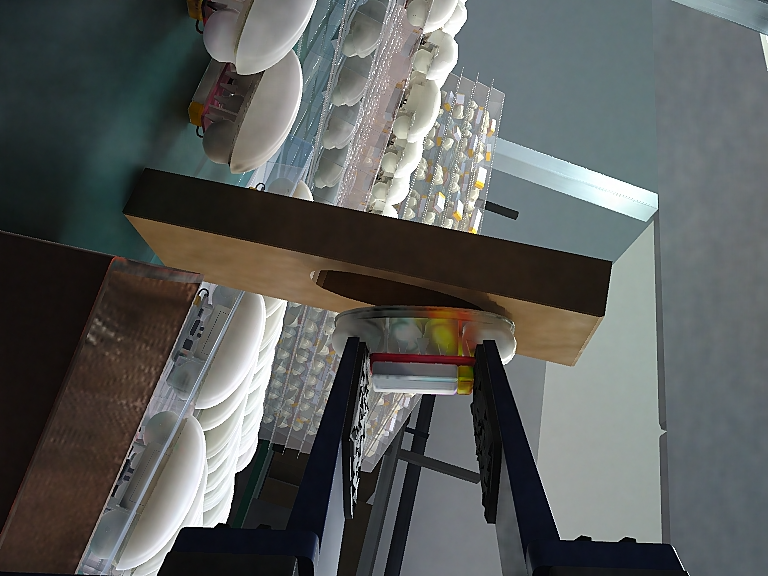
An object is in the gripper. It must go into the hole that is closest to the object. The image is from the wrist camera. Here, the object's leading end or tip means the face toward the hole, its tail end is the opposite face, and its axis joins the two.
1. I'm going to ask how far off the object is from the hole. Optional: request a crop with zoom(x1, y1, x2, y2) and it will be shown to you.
zoom(260, 110, 650, 500)
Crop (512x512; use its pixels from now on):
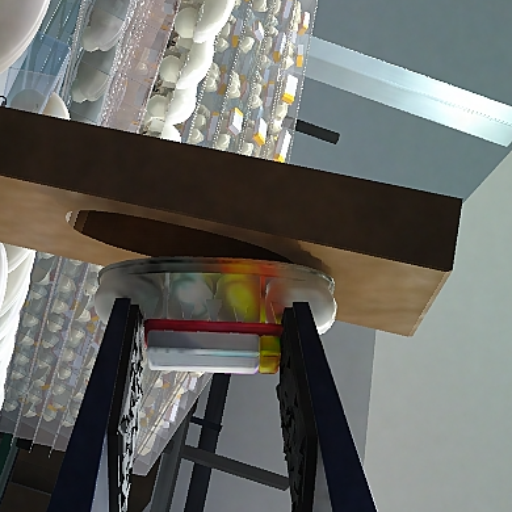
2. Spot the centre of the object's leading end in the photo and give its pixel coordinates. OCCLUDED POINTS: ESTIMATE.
[214, 282]
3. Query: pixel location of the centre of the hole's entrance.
[178, 245]
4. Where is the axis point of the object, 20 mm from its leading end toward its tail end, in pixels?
[212, 351]
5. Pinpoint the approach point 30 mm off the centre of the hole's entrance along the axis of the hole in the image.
[147, 351]
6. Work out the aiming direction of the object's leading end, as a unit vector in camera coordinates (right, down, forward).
[0.07, -0.78, 0.62]
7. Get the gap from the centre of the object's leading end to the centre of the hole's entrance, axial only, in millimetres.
8.9 mm
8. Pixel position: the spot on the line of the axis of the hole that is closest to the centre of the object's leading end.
[169, 275]
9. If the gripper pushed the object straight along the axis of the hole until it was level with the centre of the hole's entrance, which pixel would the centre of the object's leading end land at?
[223, 251]
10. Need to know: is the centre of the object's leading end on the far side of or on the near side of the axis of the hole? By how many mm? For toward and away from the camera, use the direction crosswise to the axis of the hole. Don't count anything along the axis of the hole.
Near side, 4.0 mm
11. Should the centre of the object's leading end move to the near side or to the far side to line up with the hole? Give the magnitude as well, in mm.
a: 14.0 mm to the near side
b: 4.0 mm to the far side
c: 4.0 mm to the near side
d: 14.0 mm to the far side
b
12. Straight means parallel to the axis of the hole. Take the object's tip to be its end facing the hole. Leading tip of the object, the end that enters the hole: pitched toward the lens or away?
Away
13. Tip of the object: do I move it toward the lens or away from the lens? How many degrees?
Toward the lens, 14°
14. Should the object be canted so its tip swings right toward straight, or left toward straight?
Right
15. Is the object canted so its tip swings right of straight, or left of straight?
Left
